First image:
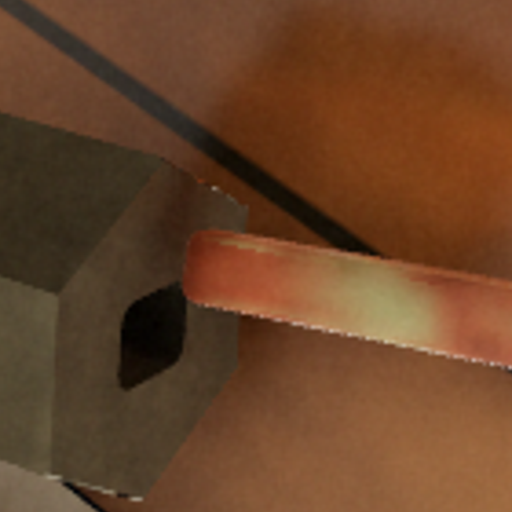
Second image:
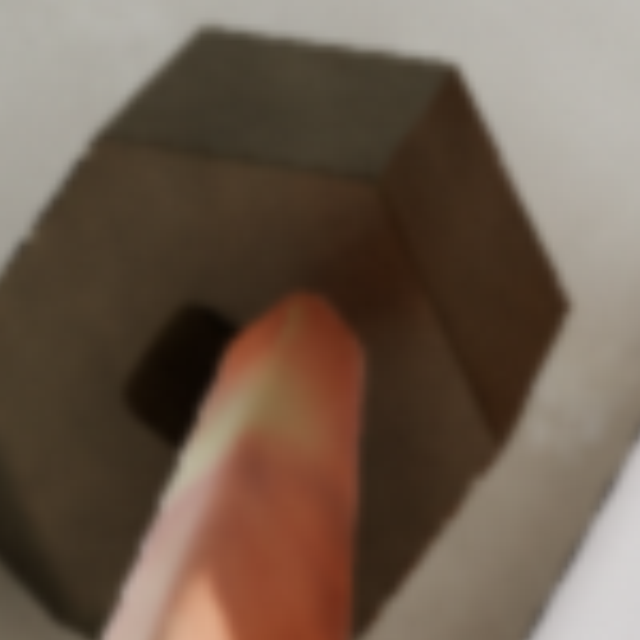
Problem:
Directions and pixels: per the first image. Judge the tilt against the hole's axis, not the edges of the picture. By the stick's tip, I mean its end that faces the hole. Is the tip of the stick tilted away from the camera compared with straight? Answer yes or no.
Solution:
no
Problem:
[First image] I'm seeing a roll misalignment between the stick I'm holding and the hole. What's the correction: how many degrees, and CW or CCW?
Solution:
15° CCW
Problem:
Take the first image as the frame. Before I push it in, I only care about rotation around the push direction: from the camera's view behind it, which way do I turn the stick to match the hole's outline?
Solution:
Counterclockwise
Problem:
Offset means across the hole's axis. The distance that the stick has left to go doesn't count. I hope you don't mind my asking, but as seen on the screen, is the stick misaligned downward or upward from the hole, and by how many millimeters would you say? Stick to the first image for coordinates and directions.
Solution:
Upward, 7.4 mm
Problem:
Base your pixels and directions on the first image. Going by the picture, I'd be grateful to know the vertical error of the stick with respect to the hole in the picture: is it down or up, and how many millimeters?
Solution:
Up, 7.4 mm
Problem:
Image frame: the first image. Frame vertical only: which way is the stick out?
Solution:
Toward the top
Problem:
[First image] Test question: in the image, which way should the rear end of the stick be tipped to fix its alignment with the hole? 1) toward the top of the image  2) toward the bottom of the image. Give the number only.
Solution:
2
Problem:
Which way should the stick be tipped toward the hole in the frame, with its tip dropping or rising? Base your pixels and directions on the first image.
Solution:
rising
